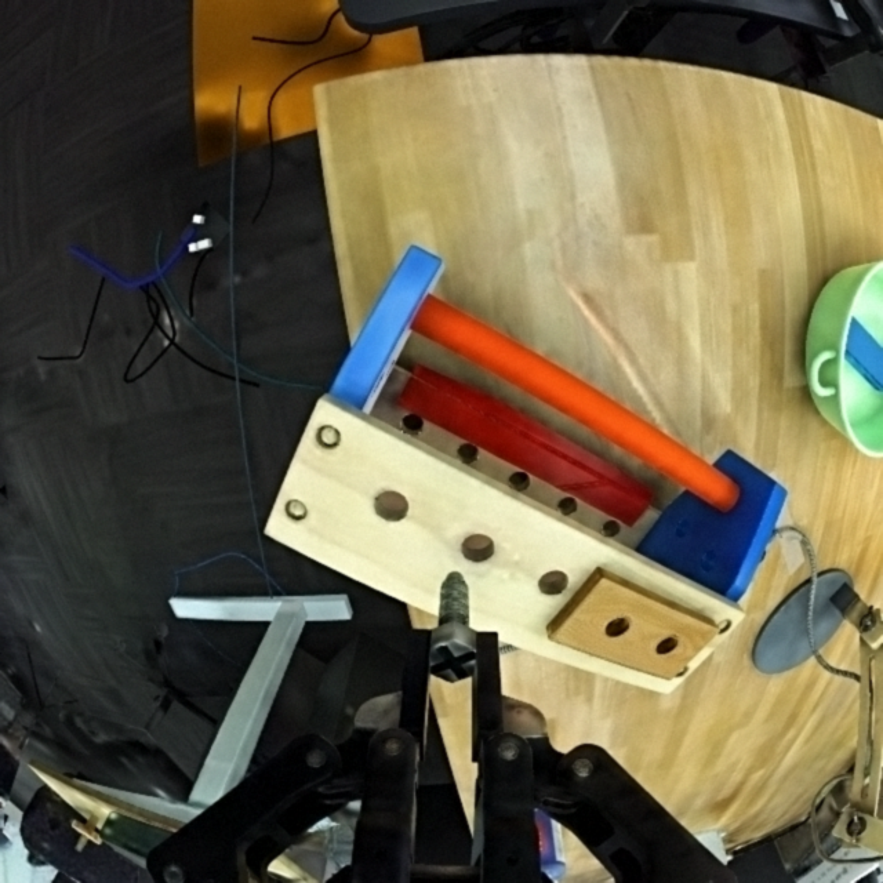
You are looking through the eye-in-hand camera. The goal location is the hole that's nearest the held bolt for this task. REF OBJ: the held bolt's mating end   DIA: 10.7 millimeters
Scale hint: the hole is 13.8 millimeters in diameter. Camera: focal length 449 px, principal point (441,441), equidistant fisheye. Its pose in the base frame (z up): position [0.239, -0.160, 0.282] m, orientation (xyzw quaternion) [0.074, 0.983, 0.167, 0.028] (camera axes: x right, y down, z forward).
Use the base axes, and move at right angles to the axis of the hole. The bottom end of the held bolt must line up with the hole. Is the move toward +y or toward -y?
-y
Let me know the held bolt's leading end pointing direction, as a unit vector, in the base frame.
[0.00, 0.08, -1.00]
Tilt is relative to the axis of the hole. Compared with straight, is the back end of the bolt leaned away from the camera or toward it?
Toward the camera
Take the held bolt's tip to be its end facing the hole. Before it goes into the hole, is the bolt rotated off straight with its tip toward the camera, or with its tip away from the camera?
It's rotated with its tip away from the camera.
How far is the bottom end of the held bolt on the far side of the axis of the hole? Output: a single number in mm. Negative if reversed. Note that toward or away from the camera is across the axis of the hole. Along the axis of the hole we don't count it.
7.3
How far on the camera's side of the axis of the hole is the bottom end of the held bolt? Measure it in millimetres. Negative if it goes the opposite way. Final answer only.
-7.3
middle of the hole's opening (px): (477,548)
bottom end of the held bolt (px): (454,578)
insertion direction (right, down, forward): [0.03, -0.33, 0.94]
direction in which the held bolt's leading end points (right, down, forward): [0.04, -0.26, 0.97]
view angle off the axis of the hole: 33°
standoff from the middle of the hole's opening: 10.8 mm
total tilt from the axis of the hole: 5°
